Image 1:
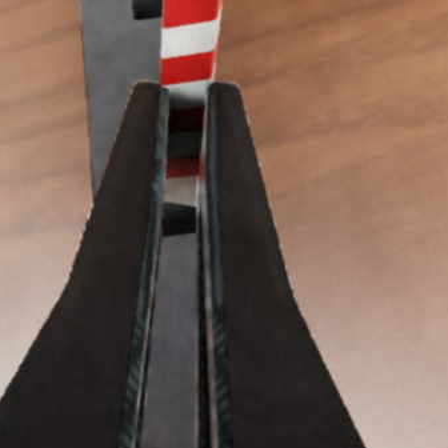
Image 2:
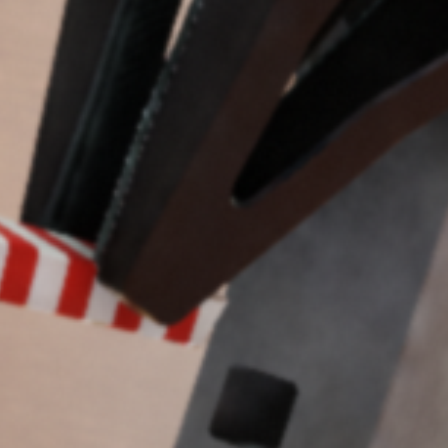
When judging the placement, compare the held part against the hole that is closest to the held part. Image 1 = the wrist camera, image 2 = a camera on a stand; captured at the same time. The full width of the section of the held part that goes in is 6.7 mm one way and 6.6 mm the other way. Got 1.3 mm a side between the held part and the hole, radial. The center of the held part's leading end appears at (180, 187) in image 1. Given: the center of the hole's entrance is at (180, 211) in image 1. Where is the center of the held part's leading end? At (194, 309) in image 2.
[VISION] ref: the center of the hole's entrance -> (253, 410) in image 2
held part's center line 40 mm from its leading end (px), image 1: (193, 9)
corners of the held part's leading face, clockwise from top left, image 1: (163, 166), (204, 173), (197, 208), (155, 201)
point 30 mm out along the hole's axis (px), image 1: (168, 114)
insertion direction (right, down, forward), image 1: [0.09, 0.57, 0.82]
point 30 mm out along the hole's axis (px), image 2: (147, 389)
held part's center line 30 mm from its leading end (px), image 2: (50, 272)
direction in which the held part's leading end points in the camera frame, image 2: [0.44, 0.10, 0.89]
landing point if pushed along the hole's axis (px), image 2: (276, 331)
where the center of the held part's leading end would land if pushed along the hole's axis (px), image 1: (188, 259)
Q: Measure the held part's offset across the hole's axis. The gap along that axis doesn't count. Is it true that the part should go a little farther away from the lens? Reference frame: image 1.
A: Yes
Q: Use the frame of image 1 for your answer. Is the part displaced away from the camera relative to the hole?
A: No
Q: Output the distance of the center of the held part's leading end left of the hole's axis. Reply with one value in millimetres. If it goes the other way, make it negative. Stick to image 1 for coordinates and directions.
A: -0.5
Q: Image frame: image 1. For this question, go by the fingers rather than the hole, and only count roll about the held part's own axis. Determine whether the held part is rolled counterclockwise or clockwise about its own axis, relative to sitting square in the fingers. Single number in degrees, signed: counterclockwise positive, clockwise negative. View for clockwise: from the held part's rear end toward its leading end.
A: -8
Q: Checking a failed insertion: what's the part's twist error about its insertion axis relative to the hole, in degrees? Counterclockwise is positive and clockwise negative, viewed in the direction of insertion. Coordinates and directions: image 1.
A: -16°
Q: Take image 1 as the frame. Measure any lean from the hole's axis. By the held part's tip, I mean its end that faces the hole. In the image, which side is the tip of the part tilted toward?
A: Left
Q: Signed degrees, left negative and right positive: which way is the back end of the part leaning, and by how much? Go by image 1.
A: +6°
